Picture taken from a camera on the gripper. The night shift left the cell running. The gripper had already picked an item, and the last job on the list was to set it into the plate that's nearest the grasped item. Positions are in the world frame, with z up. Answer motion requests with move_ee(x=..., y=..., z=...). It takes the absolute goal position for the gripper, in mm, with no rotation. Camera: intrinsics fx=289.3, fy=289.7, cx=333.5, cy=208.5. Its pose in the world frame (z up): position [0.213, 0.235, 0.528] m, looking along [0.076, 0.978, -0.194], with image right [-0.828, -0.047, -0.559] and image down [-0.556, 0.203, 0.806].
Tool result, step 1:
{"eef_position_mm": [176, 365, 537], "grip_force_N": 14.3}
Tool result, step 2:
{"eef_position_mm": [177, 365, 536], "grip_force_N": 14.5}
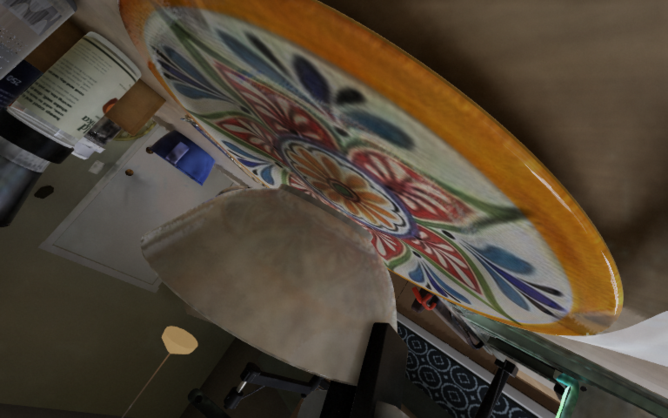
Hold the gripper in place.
move_ee(x=177, y=365, z=536)

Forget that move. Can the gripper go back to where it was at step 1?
move_ee(x=176, y=365, z=537)
